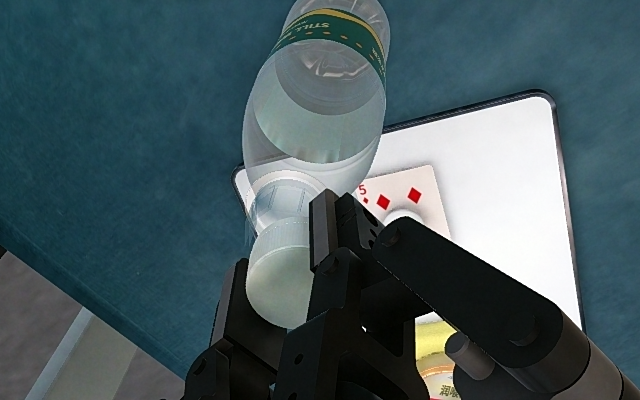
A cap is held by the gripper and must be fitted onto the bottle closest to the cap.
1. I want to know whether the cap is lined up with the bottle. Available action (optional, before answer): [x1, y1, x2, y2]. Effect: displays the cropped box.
[210, 170, 390, 350]
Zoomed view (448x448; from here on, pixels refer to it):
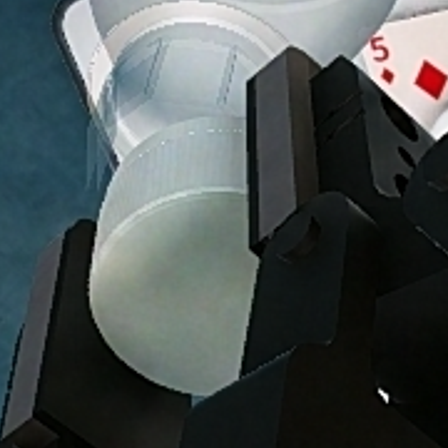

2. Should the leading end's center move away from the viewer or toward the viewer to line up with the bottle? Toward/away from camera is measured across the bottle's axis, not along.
Toward

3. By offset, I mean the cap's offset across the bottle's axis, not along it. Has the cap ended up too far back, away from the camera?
Yes

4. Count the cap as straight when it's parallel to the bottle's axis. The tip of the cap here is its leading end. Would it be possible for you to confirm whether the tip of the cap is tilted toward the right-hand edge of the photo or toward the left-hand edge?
It is tilted toward the left-hand edge.

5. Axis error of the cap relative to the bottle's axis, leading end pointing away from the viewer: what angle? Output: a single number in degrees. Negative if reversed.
3

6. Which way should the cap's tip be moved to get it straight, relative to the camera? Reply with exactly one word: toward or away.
toward
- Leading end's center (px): [225, 217]
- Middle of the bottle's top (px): [179, 173]
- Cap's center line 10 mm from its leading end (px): [223, 265]
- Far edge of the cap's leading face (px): [203, 310]
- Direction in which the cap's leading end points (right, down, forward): [-0.01, -0.51, 0.86]
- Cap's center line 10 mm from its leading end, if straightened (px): [214, 267]
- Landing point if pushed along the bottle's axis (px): [229, 196]
